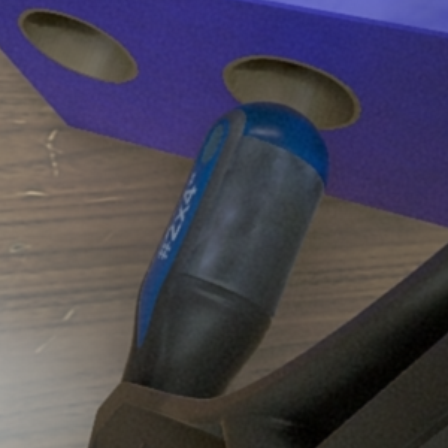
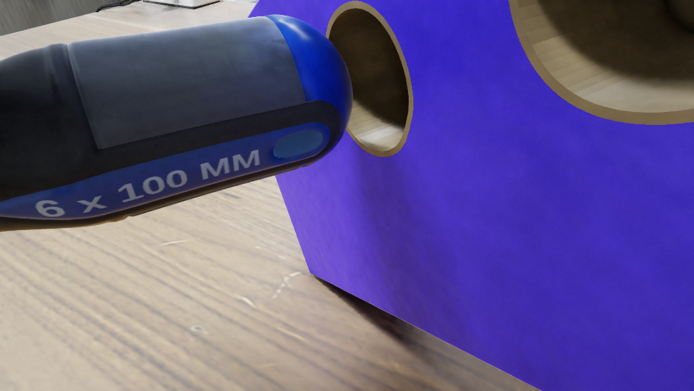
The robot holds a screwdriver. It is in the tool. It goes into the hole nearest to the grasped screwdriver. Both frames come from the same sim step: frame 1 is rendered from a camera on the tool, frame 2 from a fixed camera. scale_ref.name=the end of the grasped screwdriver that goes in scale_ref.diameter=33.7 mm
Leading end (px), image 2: [339, 83]
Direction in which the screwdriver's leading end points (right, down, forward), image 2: [0.87, -0.30, 0.39]
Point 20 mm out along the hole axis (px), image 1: [265, 163]
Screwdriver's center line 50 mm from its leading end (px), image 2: [113, 132]
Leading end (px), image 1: [284, 115]
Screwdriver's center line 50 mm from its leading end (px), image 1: [213, 287]
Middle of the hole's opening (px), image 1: [289, 95]
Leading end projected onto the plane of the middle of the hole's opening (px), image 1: [292, 93]
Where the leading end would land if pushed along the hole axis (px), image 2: [362, 76]
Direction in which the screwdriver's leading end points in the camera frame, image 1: [0.39, -0.91, 0.16]
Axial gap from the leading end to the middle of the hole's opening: 6.6 mm
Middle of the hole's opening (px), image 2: [363, 84]
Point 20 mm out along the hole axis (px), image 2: [291, 105]
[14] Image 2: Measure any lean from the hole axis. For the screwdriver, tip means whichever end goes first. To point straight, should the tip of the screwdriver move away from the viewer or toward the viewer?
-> away
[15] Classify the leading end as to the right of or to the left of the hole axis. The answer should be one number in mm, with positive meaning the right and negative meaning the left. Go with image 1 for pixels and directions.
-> +0.3
